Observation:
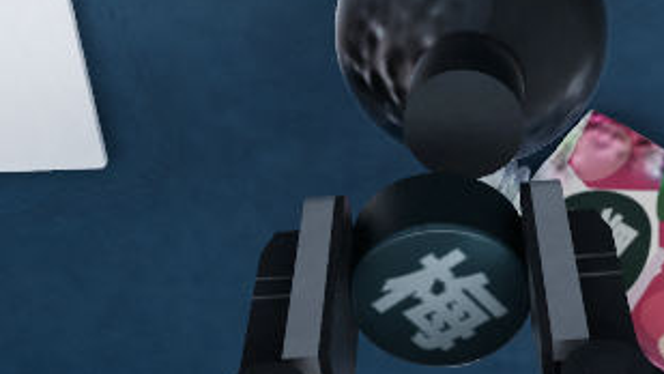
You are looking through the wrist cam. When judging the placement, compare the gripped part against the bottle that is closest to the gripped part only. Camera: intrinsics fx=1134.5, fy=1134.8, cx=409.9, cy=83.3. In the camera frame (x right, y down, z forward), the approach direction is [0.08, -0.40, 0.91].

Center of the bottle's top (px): [463, 126]
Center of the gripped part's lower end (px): [438, 243]
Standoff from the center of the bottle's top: 35.1 mm
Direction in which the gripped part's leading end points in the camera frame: [0.01, -0.50, 0.86]

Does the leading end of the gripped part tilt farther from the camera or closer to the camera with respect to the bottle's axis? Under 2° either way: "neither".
Closer
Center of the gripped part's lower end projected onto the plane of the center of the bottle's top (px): [449, 150]

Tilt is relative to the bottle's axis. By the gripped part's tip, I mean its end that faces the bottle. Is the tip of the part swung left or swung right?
It's swung left.
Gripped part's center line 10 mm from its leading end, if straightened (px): [435, 275]
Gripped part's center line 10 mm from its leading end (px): [439, 281]

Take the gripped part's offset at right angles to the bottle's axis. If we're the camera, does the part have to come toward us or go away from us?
toward us

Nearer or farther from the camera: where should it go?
nearer
